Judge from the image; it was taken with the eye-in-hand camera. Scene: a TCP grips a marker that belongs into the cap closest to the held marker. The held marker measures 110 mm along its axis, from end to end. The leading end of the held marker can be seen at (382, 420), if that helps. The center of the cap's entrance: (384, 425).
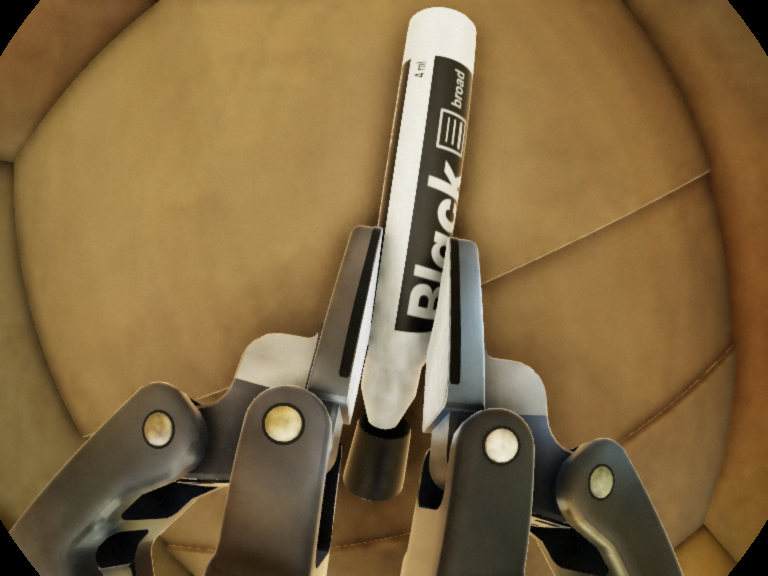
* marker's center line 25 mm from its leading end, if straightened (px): (399, 334)
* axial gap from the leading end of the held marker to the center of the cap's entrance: 0.29 cm
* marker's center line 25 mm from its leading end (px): (398, 335)
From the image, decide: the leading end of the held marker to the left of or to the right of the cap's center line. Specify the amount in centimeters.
0.07 cm left
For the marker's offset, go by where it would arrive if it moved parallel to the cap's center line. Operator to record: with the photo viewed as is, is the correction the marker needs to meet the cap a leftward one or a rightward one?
Rightward
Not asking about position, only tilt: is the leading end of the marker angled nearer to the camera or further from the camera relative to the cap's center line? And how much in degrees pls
1° further
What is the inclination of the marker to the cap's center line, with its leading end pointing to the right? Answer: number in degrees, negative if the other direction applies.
1
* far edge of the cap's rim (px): (387, 412)
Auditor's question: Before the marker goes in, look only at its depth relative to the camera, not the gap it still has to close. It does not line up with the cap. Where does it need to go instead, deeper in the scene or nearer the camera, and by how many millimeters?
Deeper in the scene, 2.6 mm
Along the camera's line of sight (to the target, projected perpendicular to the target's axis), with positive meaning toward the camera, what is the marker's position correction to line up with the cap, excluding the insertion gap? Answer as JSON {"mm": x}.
{"mm": -2.6}
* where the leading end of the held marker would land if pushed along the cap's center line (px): (381, 429)
